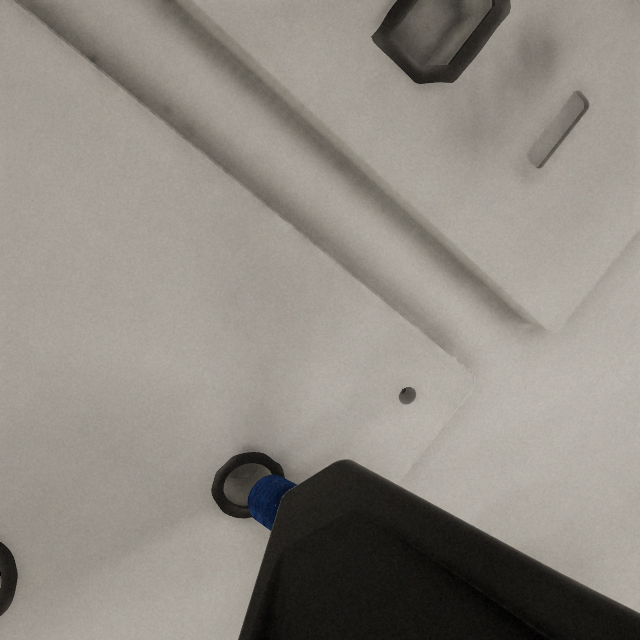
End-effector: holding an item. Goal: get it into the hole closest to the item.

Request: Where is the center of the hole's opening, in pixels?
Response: [249, 486]
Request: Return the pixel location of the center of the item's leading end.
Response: [268, 498]
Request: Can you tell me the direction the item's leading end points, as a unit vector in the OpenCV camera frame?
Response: [-0.50, 0.05, 0.87]
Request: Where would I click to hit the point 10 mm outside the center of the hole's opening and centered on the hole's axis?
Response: [259, 520]
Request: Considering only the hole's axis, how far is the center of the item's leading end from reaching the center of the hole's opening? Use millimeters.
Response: 4 mm
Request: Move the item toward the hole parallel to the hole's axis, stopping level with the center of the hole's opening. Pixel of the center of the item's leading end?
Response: [264, 486]
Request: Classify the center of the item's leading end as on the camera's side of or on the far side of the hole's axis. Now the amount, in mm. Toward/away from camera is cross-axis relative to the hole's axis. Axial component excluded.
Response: far side, 1 mm
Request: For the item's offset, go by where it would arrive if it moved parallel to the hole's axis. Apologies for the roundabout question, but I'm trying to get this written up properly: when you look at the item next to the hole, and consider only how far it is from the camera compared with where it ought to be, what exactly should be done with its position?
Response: Move it closer to the camera
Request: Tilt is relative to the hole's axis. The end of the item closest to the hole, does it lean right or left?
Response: It leans left.
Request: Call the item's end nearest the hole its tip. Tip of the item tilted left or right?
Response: Left
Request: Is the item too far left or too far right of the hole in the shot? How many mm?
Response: Right, 2 mm
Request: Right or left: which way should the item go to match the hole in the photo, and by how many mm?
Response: Left, 2 mm
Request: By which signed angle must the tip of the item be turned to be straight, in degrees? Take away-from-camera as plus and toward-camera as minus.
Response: -13°
